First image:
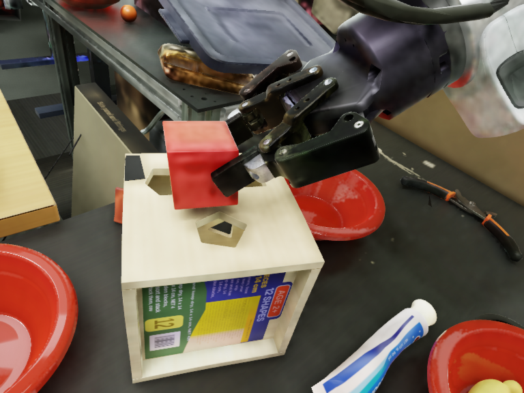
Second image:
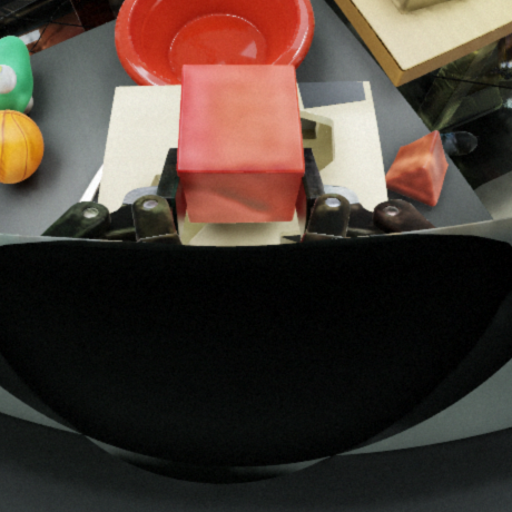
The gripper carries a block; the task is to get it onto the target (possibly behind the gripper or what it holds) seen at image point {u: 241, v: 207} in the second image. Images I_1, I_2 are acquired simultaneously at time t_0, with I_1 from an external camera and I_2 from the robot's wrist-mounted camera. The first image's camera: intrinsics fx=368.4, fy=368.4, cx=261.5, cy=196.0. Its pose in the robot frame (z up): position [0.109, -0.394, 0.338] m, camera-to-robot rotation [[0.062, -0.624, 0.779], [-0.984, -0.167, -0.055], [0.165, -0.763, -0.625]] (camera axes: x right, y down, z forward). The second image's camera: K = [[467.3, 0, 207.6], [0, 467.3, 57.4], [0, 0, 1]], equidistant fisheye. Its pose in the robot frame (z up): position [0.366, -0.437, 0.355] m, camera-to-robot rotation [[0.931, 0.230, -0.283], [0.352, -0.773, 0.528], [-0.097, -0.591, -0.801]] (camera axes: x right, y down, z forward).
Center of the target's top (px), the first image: [215, 202]
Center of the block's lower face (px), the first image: [202, 188]
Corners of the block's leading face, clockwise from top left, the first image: [168, 172], [226, 169], [238, 205], [174, 210]
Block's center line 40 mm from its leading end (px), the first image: [204, 144]
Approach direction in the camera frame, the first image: [-0.16, 0.76, 0.62]
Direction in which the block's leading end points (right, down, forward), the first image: [-0.14, 0.76, 0.63]
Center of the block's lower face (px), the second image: [240, 174]
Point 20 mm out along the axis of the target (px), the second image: [239, 193]
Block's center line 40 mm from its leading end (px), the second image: [236, 133]
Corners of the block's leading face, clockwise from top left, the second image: [192, 130], [286, 127], [293, 221], [188, 224]
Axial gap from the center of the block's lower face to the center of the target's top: 14.6 mm
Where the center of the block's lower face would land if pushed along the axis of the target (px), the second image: [241, 185]
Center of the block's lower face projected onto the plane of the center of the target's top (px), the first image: [201, 202]

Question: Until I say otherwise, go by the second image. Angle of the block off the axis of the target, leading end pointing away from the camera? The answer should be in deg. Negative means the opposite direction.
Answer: -1

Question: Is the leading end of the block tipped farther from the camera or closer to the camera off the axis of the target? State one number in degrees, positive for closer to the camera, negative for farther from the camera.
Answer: 1

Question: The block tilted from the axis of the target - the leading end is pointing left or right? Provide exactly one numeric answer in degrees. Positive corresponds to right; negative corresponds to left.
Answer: 0

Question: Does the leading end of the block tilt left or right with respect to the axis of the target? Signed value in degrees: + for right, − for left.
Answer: 0

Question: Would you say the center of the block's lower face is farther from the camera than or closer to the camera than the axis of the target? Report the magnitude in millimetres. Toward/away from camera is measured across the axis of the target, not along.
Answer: Farther, 11.2 mm

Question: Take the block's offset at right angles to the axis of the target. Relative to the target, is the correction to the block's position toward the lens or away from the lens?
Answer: Toward the lens

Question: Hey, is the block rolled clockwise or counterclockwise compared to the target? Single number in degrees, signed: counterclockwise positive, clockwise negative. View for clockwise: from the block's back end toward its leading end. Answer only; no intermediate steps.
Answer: 1

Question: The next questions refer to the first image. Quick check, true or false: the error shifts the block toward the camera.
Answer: True

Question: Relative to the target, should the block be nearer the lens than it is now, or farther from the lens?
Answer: Farther
